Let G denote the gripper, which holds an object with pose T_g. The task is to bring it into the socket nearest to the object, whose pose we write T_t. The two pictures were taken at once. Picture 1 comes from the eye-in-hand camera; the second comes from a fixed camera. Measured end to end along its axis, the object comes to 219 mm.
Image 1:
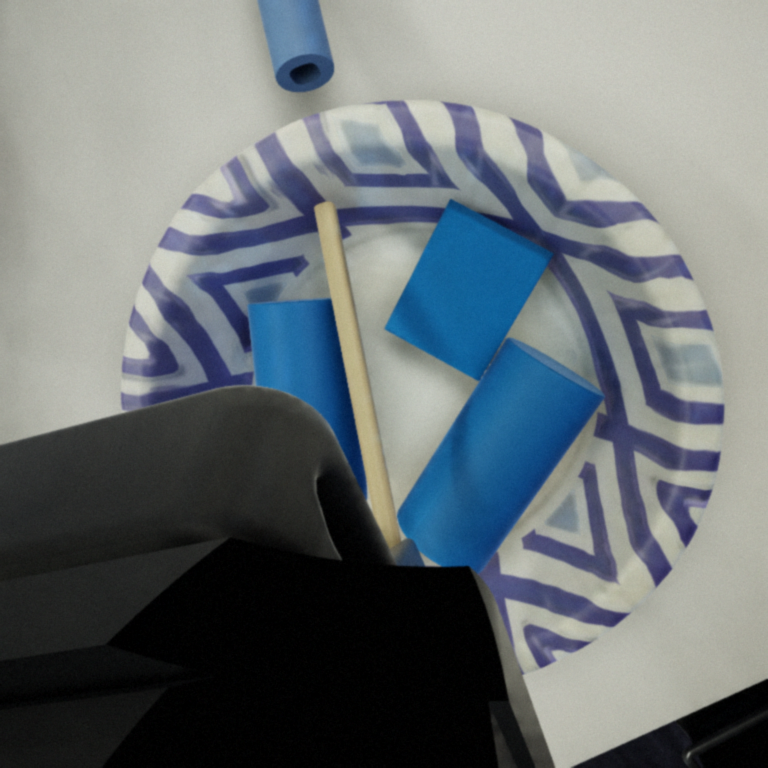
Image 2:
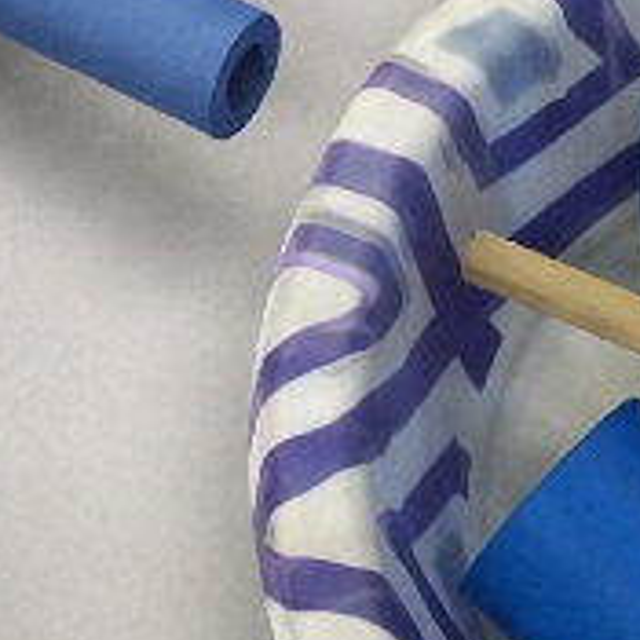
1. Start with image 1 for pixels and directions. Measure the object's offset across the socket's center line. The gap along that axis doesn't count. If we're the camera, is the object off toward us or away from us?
away from us
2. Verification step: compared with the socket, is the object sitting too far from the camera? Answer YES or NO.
YES
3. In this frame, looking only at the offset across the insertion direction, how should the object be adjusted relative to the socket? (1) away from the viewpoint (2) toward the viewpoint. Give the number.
2
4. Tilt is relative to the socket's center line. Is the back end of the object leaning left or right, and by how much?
Left, 2°
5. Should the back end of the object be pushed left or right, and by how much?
Right, 2°
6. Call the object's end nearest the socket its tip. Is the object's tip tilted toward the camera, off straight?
No.
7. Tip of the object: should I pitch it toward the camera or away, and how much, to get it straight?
Toward, 6°
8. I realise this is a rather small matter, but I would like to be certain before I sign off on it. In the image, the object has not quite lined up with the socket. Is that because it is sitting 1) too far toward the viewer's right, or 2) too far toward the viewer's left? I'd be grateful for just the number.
2
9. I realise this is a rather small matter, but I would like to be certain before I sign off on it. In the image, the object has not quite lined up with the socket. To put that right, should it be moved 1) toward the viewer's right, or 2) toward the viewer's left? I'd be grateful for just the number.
1
